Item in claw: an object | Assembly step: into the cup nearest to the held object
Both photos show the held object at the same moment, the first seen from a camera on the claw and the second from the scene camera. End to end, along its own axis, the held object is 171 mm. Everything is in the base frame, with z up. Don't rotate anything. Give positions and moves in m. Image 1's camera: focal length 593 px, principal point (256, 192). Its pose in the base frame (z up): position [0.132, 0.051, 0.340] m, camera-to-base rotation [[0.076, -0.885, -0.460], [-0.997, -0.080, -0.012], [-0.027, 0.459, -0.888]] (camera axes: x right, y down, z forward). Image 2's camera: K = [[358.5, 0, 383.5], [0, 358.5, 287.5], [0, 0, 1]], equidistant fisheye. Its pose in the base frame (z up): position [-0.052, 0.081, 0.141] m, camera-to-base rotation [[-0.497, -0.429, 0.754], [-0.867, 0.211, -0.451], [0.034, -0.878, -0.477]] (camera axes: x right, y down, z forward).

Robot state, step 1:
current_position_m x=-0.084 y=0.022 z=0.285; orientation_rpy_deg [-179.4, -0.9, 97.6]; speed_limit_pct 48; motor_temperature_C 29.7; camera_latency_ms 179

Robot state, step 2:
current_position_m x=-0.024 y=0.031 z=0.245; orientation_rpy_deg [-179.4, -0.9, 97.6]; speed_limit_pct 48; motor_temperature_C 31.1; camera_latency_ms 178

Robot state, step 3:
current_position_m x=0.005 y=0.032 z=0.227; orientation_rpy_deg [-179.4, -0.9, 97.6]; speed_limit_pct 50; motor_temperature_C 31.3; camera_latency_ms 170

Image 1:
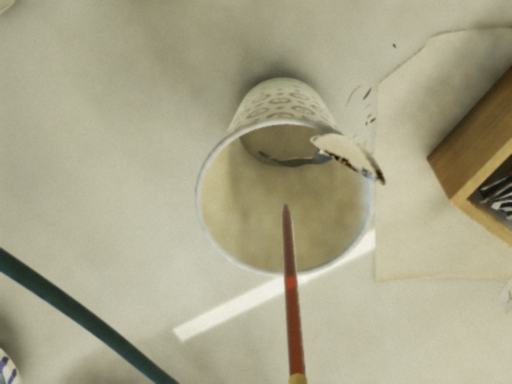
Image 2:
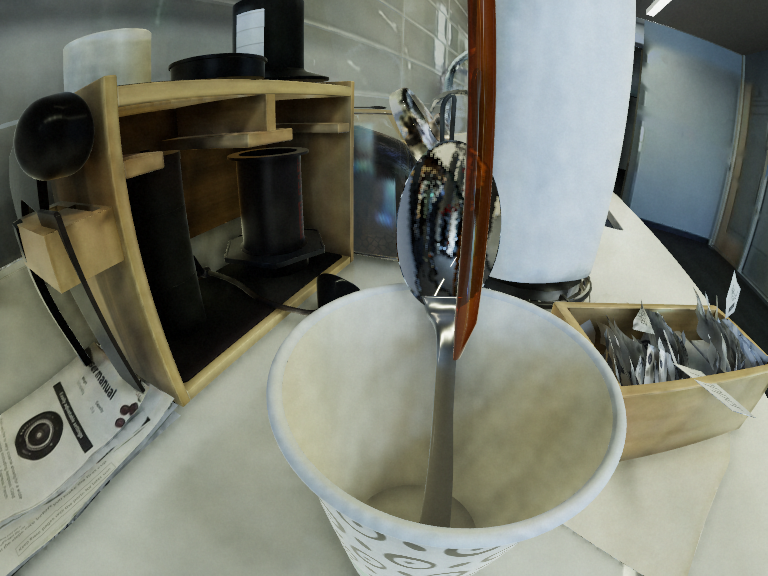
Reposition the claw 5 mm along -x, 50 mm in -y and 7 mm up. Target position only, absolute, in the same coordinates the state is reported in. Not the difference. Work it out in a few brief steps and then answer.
Now at x=0.005 y=0.032 z=0.227
Move by x=-0.005 y=-0.050 z=0.007
x: 0.005 - 0.005 = 0.000
y: 0.032 - 0.050 = -0.018
z: 0.227 + 0.007 = 0.234
So: x=0.000 y=-0.018 z=0.234
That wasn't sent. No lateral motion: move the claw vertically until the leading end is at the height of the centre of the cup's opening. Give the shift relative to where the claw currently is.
x=0.000 y=0.000 z=-0.002
